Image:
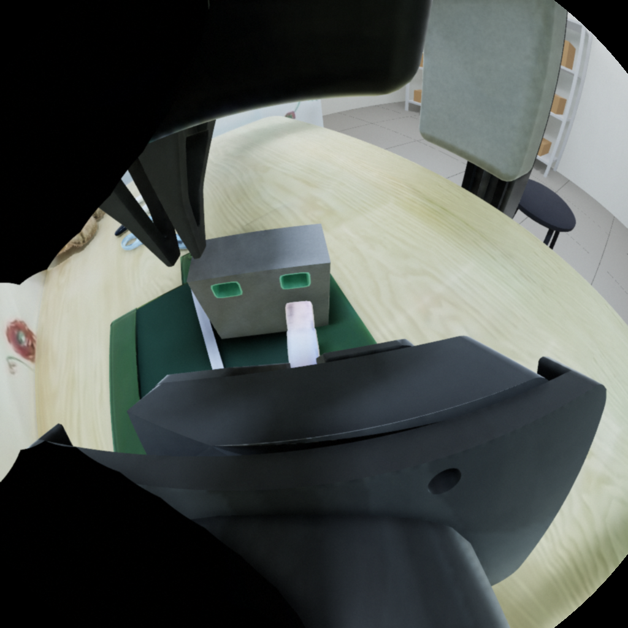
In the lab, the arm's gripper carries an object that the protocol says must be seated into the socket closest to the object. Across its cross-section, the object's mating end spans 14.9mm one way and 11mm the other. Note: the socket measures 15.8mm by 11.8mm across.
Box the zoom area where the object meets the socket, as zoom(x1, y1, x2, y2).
zoom(210, 250, 380, 420)
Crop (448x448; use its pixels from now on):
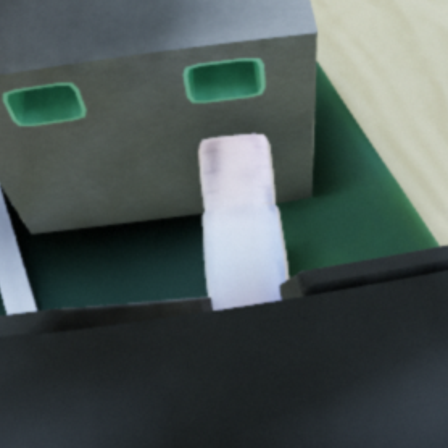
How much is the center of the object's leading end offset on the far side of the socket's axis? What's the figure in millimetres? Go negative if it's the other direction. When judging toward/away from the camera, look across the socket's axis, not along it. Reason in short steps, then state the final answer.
Leading end at (233, 144), socket at (224, 81)
Gap along the axis ≈ 14.2 mm
Pushed straight in, it lands at (227, 93)
Its miss has a component of 12.5 px further from the camera
Scale that way ≈ 2.9 px/mm
Offset = 12.5 / 2.9 = 4.3 mm
Answer: 4.3
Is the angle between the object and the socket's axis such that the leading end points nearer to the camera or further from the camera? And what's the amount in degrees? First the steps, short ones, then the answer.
If it were straight, the object would be seen about 54° from end-on
It's seen about 49° from end-on
Its back end leans 54 - 49 = 5° nearer to the camera, so its leading end points further from the camera
Answer: Further, 5°
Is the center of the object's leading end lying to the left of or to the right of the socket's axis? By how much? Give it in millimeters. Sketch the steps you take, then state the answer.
Leading end at (233, 144), socket at (224, 81)
Gap along the axis ≈ 14.2 mm
Pushed straight in, it lands at (227, 93)
Its miss has a component of 1.0 px to the right
Scale that way ≈ 4.5 px/mm
Offset = 1.0 / 4.5 = 0.2 mm
Answer: Right, 0.2 mm
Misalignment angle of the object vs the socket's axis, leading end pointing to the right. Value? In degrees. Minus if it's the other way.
1
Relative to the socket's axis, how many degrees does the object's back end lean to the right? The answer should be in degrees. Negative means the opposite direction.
-1
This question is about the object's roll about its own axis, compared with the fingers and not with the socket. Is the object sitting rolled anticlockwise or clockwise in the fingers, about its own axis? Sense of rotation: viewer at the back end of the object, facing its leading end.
Clockwise
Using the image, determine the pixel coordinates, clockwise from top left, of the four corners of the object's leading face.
(198, 134), (266, 127), (267, 154), (202, 160)
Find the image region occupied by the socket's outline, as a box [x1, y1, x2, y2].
[186, 58, 261, 102]
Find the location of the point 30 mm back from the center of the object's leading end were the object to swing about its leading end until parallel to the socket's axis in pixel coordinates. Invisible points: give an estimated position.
(249, 271)
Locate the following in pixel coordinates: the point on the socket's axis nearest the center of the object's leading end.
(231, 132)
